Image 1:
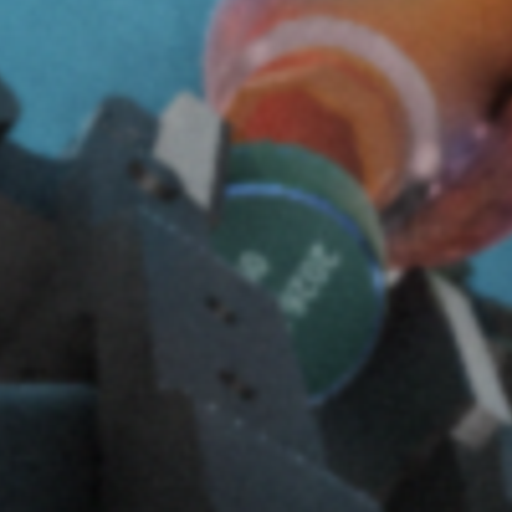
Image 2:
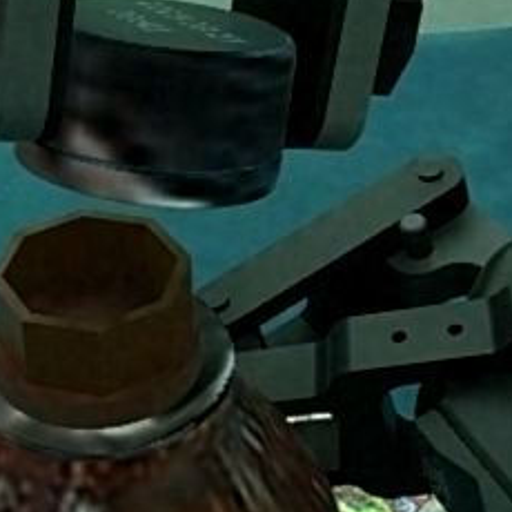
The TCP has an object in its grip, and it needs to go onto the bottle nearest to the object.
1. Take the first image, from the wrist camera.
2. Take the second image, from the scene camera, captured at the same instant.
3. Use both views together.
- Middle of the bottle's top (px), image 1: (290, 163)
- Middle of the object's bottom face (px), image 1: (264, 254)
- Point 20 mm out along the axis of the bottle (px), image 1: (233, 212)
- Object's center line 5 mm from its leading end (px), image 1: (263, 269)
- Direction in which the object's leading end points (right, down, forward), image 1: [0.08, -0.18, 0.98]
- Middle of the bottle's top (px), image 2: (89, 266)
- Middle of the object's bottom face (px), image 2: (145, 164)
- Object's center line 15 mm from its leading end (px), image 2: (163, 27)
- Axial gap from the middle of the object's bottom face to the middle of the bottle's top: 14.9 mm
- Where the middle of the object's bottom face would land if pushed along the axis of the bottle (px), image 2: (149, 274)
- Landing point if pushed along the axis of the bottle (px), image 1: (304, 215)

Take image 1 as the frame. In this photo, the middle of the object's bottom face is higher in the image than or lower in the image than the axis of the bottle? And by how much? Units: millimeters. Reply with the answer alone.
Lower, 6.7 mm

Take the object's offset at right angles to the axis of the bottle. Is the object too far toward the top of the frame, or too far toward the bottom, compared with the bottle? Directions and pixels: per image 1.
Too far toward the bottom

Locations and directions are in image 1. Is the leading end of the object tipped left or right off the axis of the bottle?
Left

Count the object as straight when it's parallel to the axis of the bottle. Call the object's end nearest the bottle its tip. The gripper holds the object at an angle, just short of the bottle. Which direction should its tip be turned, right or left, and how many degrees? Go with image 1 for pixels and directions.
Right, 18 degrees

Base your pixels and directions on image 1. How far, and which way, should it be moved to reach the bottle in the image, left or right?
2.1 mm left
